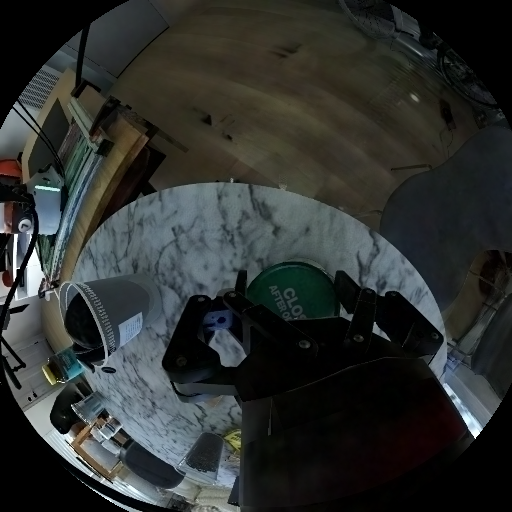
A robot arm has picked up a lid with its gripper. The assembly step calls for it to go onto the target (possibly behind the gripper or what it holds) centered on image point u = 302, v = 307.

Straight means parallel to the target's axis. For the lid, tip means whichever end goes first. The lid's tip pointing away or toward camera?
away
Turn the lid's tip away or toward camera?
toward
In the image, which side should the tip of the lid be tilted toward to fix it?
Right
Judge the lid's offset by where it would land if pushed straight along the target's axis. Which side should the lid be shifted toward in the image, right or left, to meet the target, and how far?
Right, 10.3 mm
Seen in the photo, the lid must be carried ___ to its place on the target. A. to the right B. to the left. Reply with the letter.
A
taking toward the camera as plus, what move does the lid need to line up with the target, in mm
-5.8 mm
